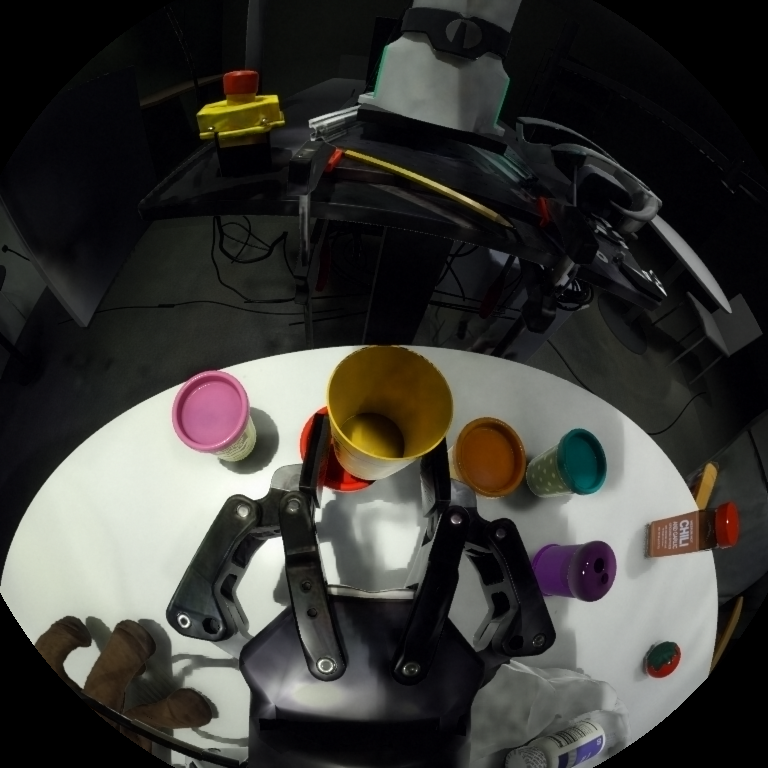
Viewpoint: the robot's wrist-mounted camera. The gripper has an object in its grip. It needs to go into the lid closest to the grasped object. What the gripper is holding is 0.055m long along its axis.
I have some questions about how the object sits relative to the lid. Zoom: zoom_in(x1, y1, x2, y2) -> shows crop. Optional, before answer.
zoom_in(250, 320, 490, 560)
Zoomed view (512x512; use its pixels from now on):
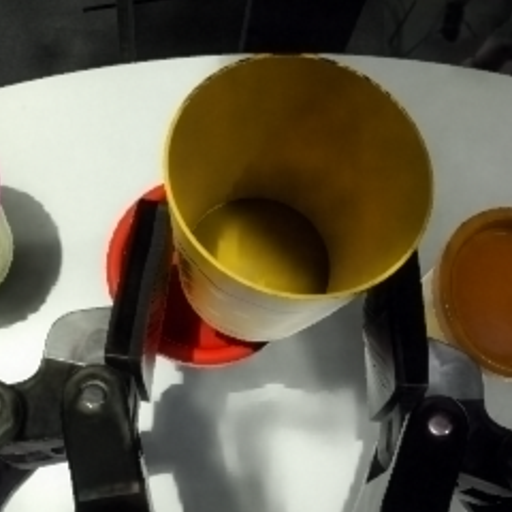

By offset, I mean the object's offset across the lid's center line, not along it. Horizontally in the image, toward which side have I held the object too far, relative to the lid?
The right.

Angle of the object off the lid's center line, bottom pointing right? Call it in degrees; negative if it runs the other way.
-0.7

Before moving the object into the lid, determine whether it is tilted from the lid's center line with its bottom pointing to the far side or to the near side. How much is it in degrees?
2.7° to the near side
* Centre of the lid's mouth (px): (206, 265)
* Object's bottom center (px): (256, 267)
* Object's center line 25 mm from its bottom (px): (273, 230)
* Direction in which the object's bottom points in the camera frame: [-0.19, 0.49, 0.85]
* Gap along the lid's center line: 0.0089 m
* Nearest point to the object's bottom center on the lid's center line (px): (208, 255)
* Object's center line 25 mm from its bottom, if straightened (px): (270, 235)
